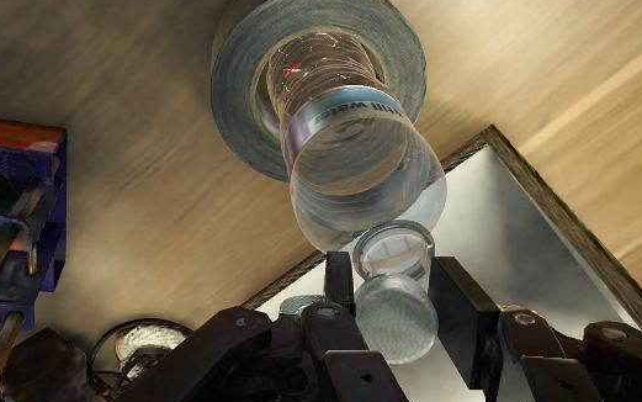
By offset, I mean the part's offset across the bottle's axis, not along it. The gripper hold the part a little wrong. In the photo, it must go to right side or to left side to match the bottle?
Right side

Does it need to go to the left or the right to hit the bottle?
right

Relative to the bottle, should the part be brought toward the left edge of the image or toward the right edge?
It should be brought toward the right edge.

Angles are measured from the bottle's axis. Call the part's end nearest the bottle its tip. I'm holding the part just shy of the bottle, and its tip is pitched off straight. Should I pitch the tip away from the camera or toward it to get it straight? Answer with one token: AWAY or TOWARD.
TOWARD

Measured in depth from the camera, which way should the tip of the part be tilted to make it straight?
Toward the camera

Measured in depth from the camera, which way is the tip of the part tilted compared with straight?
Away from the camera
